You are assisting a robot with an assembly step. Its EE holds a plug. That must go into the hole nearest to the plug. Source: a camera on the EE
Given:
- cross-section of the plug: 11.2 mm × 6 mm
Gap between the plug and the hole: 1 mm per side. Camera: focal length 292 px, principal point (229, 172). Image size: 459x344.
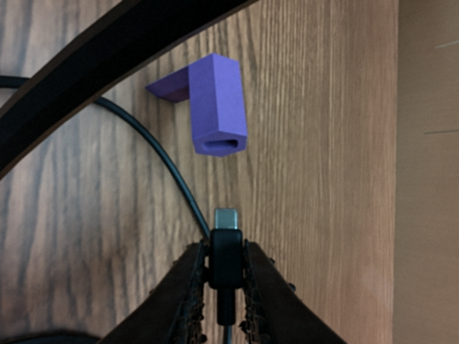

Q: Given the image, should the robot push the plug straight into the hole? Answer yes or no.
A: No. Swing the plug's back end 4° right, pivoting on its leading end. Roll it 11° counterclockwise, as seen from its back end. Then slide it straight in.
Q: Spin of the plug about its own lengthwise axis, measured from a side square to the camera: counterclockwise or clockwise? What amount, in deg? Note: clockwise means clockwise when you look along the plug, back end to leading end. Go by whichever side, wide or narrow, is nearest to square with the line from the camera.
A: Clockwise, 10°
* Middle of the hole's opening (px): (220, 145)
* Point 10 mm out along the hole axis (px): (222, 170)
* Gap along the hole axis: 23.8 mm
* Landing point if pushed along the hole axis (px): (220, 145)
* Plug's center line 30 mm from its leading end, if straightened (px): (233, 303)
